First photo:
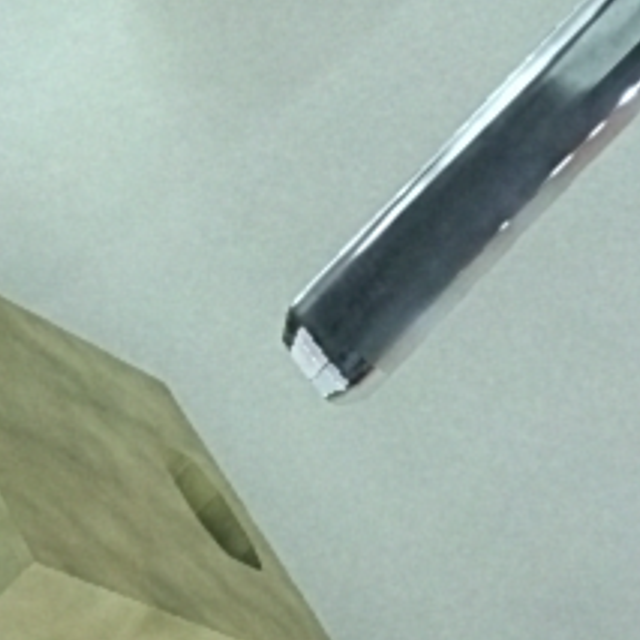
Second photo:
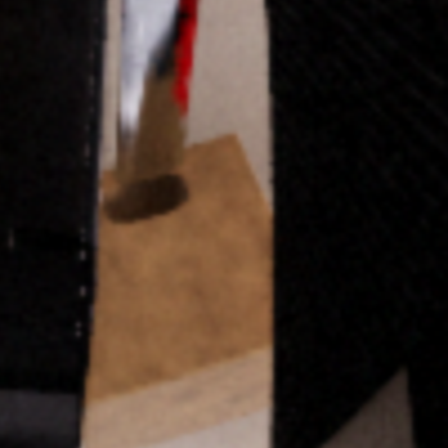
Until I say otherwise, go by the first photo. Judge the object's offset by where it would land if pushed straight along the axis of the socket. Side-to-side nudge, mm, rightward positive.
1.7 mm

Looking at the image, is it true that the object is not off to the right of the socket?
Yes
